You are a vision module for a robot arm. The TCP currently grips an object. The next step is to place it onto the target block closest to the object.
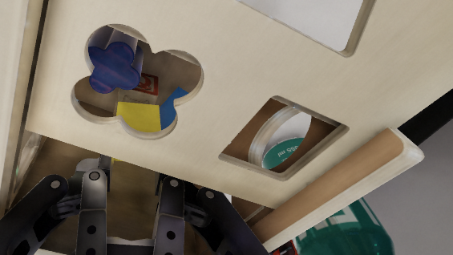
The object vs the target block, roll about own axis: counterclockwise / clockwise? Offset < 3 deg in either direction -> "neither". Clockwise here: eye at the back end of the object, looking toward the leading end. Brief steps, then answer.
Across its leading end, its midline runs from (116,116) to (155,120)
Matched to the target block, that would run from (117,114) to (155,121)
So it's rolled about 7° counterclockwise
Final answer: Counterclockwise
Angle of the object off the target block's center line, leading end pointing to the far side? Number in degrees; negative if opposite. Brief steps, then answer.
Leading end at (136,118)
10 mm back along its center line: (136,127)
If it were straight, that would be at (135,127)
The difference has a component of 0.4 px to the far side
At about 1.04 px/mm, that's 0.4 / 1.04 = 0.4 mm
Its back end leans asin(0.4 / 10) = 2° that way, so its leading end points to the near side
Final answer: -2
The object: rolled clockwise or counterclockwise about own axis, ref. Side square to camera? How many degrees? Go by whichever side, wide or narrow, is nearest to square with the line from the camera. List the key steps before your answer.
Across its leading end, its midline runs from (116,116) to (155,120)
Square to the camera, that would run from (116,118) to (156,118)
So it's rolled about 5° clockwise
Final answer: Clockwise, 5 deg
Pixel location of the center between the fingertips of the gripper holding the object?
(136,139)
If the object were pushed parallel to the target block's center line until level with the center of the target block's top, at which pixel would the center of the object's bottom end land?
(137,110)
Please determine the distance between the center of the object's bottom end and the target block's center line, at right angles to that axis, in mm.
4.4 mm
